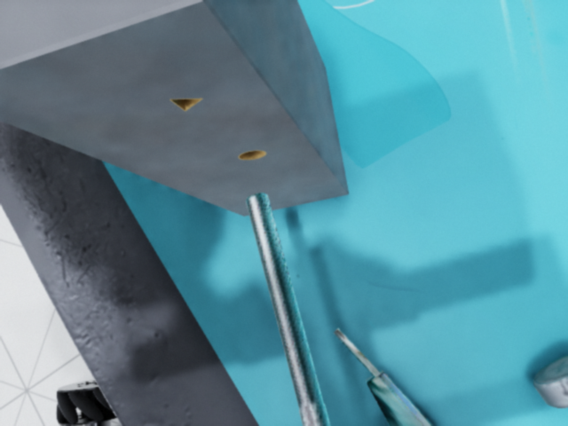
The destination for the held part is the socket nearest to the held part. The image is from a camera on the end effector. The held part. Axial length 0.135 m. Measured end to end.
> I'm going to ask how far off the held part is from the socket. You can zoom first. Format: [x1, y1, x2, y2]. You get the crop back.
[110, 60, 380, 330]
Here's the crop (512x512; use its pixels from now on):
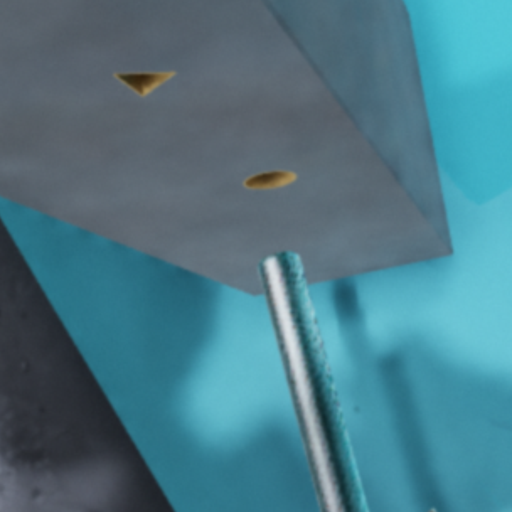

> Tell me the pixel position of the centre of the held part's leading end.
[277, 257]

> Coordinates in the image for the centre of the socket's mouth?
[270, 180]

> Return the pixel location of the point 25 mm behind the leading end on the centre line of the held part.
[331, 461]

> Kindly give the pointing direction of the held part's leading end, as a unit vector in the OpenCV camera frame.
[-0.26, -0.94, 0.21]

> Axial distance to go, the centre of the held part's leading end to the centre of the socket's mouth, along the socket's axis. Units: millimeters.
10.9 mm

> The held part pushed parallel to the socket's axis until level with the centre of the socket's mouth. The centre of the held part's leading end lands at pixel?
[264, 172]

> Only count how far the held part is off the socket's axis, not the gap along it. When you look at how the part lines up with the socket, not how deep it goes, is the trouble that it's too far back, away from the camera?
No

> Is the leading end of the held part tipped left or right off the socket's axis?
Left

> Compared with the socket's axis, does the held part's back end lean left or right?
Right
